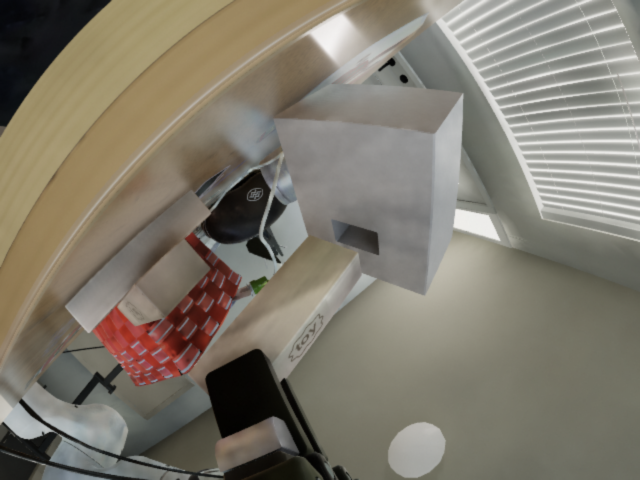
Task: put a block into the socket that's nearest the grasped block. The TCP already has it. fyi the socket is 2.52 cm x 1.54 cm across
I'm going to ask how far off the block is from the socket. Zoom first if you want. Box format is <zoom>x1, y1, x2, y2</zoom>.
<zoom>220, 180, 440, 400</zoom>
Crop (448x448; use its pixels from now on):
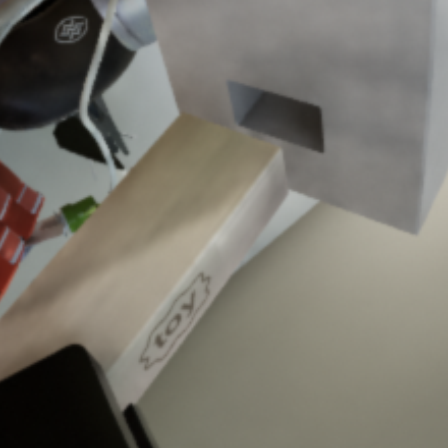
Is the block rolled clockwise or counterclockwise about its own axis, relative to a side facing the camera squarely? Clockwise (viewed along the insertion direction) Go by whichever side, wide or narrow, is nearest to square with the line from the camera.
counterclockwise
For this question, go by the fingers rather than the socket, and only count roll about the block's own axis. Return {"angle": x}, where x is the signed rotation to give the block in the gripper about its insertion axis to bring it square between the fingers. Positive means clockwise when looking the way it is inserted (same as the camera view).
{"angle": -5}
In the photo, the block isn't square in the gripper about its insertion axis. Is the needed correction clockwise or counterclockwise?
Counterclockwise
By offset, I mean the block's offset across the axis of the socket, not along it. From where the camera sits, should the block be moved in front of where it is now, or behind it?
behind
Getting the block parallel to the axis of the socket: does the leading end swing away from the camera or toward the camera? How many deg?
away, 2°
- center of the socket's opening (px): (275, 116)
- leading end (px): (235, 151)
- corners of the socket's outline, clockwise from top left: (225, 79), (320, 107), (324, 154), (235, 124)
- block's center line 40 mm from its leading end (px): (116, 301)
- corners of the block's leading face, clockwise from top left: (181, 110), (282, 146), (290, 193), (196, 155)
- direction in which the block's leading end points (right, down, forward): [0.56, -0.66, 0.50]
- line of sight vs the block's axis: 60°
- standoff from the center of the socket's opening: 19.9 mm
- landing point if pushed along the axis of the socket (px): (282, 91)
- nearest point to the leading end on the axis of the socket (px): (230, 174)
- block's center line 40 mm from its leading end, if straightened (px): (117, 300)
